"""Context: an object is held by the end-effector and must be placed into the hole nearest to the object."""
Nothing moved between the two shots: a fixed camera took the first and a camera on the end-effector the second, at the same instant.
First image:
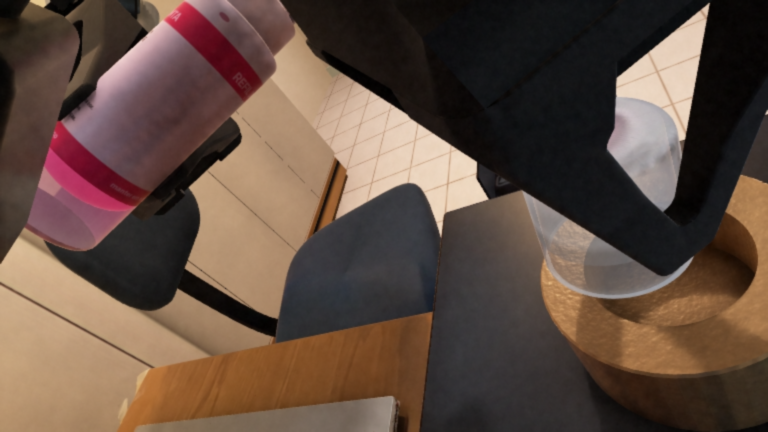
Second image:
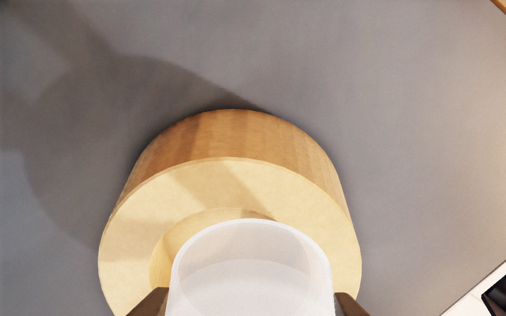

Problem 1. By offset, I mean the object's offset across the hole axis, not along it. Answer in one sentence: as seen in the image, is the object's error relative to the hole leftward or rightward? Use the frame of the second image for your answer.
Its error is rightward.
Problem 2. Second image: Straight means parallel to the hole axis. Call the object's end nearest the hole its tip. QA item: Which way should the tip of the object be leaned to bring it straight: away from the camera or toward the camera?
The tip should be leaned 8° away from the camera.
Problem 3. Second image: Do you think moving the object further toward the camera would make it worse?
Yes
